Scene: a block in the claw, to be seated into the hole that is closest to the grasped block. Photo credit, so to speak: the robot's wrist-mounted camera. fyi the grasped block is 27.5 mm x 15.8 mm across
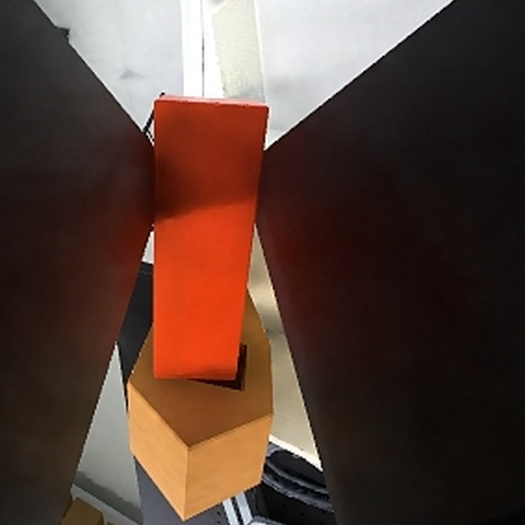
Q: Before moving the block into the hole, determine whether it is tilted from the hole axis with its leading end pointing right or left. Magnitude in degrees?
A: 0°
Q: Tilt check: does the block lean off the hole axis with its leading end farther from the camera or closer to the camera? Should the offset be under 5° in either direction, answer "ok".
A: ok
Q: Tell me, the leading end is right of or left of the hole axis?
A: left
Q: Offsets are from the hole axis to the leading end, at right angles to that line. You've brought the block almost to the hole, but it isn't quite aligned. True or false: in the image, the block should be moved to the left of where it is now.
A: False
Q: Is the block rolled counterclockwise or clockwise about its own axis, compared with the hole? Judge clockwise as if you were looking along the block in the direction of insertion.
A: counterclockwise
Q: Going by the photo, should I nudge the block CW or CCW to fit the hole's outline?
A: Nudge it 11° CW.
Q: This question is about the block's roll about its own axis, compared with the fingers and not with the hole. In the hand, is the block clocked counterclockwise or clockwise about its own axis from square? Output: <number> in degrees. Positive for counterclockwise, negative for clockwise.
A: 0
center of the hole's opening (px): [205, 358]
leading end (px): [195, 358]
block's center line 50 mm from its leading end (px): [202, 236]
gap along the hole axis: 0.6 mm
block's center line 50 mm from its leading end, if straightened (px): [202, 236]
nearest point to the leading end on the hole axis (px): [205, 357]
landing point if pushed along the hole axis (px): [195, 359]
